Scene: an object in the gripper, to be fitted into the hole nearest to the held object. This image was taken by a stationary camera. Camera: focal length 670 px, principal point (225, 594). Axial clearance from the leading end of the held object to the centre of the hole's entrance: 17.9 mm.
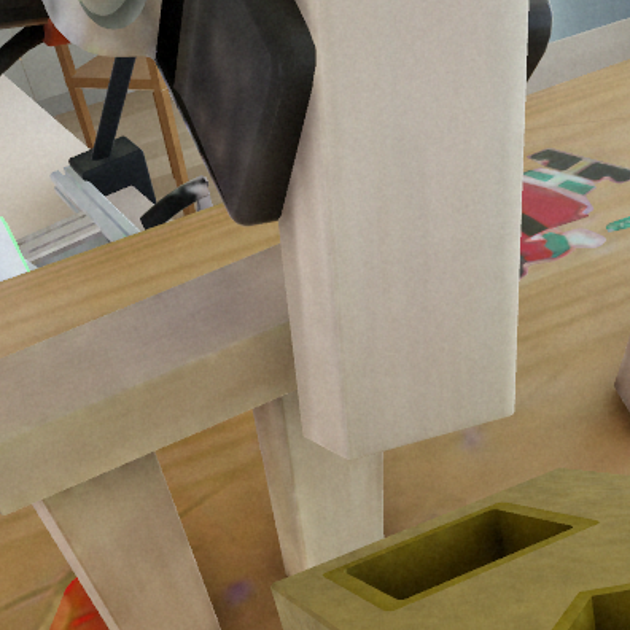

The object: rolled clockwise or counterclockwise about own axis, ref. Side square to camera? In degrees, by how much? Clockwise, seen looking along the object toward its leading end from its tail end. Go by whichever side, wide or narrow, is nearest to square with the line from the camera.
Counterclockwise, 31°

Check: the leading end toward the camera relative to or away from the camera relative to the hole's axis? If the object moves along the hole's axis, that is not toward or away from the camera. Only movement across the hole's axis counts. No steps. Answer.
Away

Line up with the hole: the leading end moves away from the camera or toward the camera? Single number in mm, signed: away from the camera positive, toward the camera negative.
-3.3

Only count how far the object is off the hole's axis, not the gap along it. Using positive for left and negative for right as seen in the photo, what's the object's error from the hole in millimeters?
+3.0 mm

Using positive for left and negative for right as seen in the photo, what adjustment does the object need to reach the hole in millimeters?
-3.0 mm

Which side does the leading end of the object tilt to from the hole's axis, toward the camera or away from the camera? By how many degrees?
Away, 6°

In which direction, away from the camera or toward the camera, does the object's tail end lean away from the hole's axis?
Toward

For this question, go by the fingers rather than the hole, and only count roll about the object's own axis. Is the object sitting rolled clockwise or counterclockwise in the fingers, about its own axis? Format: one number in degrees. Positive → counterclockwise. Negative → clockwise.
-5

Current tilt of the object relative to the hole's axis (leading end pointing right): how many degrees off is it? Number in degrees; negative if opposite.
-9

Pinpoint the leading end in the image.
(404, 427)

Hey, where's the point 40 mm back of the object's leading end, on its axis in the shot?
(390, 69)

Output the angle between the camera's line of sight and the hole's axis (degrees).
69°

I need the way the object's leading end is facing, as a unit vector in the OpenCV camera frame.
[0.17, 0.86, 0.48]

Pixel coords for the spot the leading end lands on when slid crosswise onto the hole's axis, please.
(428, 426)

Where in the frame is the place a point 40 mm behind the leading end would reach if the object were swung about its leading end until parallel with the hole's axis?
(336, 95)

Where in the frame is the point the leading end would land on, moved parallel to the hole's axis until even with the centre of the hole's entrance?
(429, 546)
